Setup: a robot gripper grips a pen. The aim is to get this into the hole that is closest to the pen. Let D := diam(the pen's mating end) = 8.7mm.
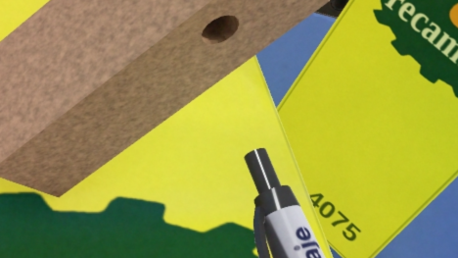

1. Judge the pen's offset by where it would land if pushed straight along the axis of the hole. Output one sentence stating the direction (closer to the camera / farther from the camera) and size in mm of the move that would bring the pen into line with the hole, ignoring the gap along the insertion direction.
Move it 6.2 mm closer to the camera.
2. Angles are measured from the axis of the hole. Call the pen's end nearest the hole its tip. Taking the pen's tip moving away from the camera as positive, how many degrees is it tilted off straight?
-7°
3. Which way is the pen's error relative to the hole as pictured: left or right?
Left
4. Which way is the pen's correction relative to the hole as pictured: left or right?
Right
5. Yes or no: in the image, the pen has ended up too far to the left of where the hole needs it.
Yes
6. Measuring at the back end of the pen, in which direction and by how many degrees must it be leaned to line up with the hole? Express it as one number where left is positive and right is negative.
-5°
